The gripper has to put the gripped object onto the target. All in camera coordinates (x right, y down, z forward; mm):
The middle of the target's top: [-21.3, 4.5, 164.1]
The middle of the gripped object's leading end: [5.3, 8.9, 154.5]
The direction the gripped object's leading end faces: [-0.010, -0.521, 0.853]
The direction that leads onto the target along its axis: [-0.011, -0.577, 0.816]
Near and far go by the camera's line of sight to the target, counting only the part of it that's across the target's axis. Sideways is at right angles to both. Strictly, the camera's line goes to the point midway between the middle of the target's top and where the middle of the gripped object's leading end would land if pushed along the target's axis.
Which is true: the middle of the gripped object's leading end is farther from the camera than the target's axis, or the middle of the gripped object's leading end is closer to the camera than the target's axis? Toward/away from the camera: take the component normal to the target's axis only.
closer
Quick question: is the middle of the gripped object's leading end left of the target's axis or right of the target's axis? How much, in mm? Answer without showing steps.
right, 26.3 mm
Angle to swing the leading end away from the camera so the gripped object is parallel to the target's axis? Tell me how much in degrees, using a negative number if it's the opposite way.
-4
